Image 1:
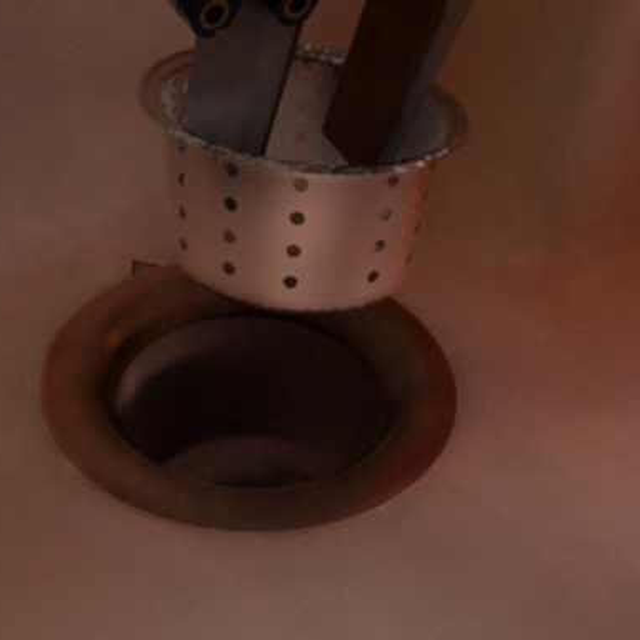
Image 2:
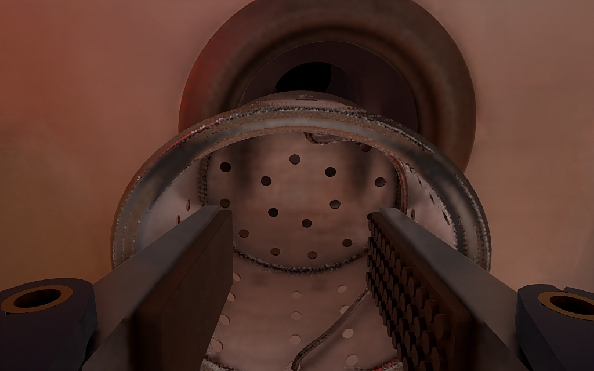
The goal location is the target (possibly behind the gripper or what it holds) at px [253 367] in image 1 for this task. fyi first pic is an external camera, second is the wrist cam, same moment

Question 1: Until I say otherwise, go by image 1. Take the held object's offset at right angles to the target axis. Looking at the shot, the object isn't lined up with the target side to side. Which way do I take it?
Left
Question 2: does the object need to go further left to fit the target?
yes
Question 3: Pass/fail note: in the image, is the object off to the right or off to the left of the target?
Off to the right
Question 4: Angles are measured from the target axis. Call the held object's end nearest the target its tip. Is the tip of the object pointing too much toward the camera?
Yes
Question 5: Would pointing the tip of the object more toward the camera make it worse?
Yes
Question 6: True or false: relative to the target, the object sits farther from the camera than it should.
True
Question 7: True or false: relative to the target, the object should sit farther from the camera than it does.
False
